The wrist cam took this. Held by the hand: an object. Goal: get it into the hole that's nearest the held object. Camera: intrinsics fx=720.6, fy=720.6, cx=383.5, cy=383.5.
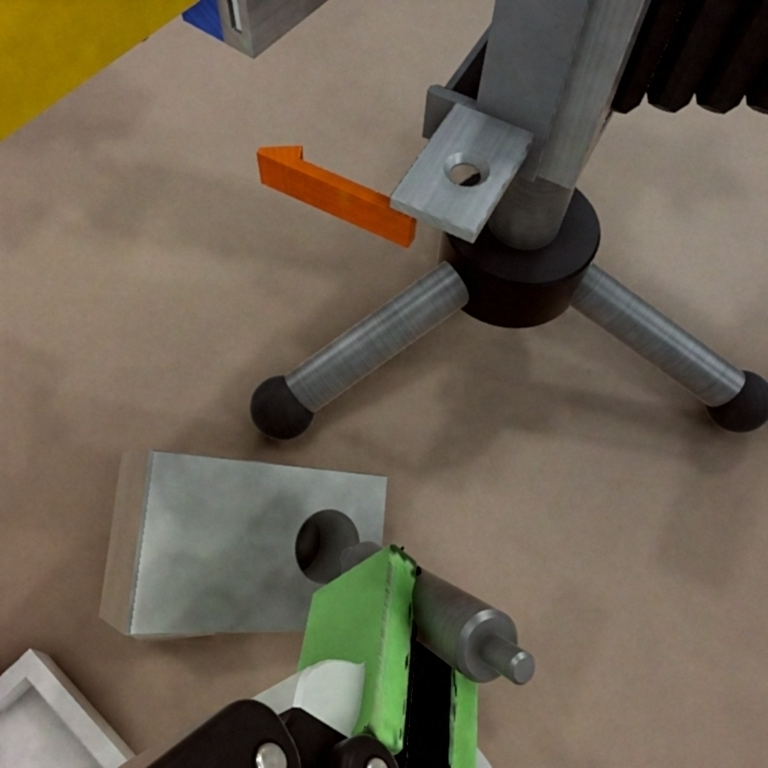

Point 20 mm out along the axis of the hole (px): (371, 553)
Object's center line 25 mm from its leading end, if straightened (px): (409, 567)
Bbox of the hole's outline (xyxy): [294, 509, 359, 584]
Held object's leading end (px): (349, 556)
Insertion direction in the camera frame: [-0.54, 0.11, 0.83]
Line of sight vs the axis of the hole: 29 degrees
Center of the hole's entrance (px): (328, 546)
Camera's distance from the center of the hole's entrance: 18.0 cm
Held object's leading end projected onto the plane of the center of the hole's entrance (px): (335, 554)
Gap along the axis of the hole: 6.8 mm
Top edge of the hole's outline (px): (334, 509)
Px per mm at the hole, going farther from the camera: 3.6
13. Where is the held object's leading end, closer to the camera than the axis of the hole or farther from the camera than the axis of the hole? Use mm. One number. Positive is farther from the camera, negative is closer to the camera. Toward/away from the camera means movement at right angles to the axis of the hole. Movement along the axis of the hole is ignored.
2.3
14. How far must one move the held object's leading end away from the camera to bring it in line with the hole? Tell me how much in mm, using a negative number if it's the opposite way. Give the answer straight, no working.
-2.3
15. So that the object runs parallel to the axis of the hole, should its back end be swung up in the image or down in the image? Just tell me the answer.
Up
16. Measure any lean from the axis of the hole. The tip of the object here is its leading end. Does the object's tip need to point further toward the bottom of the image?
Yes
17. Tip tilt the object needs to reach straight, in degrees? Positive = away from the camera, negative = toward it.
-6°
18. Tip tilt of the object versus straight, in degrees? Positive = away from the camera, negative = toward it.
+6°
